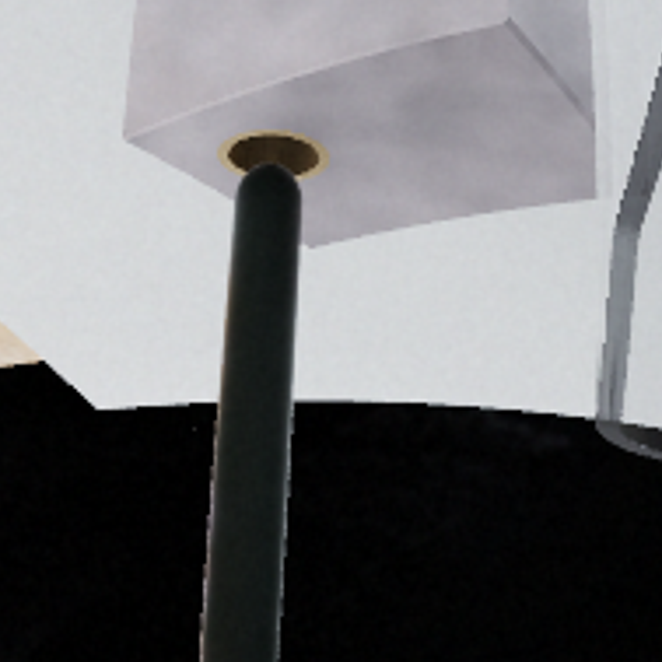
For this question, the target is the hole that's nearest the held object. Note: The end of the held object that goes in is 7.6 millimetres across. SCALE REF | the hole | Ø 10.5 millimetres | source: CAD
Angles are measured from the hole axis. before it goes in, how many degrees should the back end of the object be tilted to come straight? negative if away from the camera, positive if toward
-12°
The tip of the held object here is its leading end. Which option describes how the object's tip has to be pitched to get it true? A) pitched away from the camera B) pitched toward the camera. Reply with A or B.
B
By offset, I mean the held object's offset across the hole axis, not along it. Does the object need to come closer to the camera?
No.
